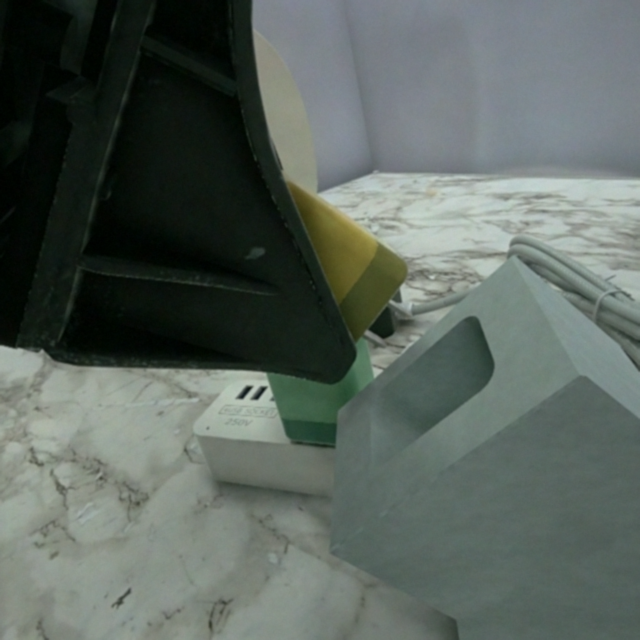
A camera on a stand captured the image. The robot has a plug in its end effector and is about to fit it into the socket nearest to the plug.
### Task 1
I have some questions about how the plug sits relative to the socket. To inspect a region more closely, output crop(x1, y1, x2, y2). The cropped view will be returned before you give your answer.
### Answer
crop(200, 180, 580, 560)
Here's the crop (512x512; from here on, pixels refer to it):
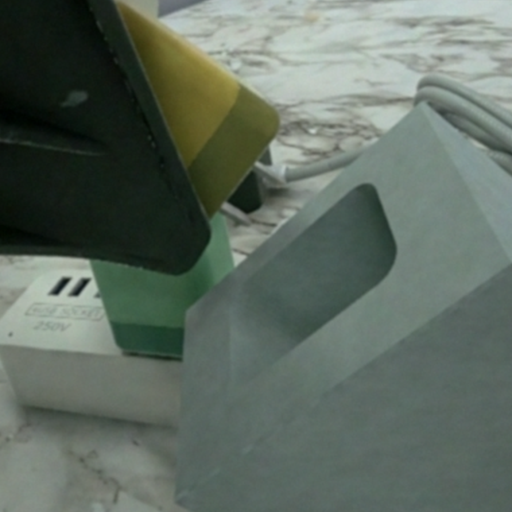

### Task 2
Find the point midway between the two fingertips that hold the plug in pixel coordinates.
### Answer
[195, 178]

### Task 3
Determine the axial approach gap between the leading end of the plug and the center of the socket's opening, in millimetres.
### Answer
4.9 mm

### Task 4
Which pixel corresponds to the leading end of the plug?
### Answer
[264, 202]

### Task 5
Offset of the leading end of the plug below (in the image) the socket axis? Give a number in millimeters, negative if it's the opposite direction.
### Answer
-9.8

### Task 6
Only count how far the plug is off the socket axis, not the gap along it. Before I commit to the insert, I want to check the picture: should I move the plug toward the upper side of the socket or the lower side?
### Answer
Move it toward the lower side in the picture.

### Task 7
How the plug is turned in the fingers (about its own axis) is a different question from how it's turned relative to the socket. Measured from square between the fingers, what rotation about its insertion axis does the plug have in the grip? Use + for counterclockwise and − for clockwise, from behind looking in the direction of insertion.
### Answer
5.8°

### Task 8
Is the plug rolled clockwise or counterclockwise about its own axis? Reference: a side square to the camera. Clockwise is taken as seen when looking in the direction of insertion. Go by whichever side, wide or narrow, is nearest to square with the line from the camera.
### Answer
clockwise

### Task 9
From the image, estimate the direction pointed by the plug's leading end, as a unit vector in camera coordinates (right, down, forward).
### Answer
[0.78, 0.43, 0.45]

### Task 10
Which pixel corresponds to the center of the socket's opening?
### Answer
[301, 282]

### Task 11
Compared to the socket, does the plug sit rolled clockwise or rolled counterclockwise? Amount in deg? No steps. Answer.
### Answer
counterclockwise, 14.5 degrees

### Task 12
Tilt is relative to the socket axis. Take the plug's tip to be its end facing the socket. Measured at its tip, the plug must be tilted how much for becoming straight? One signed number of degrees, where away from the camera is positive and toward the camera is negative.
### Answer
-10.9°

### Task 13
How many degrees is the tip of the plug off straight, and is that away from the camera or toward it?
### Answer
10.9°, away from the camera

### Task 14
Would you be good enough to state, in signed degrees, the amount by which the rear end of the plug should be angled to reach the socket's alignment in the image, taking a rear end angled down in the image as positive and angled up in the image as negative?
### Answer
-4.6°

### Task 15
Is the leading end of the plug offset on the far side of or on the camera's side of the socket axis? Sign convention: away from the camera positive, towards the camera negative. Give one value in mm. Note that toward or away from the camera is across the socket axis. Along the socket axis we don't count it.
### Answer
+27.7

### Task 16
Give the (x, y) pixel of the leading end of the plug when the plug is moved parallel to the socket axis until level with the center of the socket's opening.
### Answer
[279, 213]
